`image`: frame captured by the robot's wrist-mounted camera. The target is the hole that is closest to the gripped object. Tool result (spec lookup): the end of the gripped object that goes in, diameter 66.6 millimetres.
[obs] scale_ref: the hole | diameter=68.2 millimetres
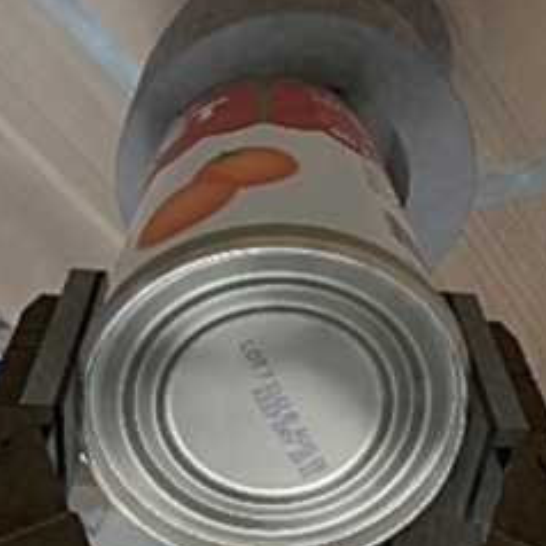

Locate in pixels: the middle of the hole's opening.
(298, 188)
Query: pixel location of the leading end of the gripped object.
(267, 184)
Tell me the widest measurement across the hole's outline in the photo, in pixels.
225
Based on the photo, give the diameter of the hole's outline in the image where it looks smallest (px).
197
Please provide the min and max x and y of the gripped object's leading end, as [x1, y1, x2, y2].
[153, 73, 379, 285]
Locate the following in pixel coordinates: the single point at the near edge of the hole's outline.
(288, 82)
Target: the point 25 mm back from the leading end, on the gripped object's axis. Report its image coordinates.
(268, 221)
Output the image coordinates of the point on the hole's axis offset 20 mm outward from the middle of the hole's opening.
(302, 224)
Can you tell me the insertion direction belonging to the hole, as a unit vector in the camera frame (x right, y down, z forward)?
[-0.05, -0.43, 0.90]
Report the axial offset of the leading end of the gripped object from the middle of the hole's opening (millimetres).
5
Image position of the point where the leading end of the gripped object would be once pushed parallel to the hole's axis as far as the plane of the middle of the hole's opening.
(266, 176)
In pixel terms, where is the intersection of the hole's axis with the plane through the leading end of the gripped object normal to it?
(299, 196)
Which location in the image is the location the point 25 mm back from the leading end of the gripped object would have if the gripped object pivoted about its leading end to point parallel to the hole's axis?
(270, 231)
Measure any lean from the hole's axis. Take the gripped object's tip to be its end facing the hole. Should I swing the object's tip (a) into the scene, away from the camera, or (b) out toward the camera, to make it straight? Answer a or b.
b
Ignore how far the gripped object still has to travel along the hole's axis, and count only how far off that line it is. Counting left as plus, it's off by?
9 mm
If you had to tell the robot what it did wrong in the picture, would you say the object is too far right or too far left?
I'd say it's too far left.
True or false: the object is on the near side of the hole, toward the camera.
True
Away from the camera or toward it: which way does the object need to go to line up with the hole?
away
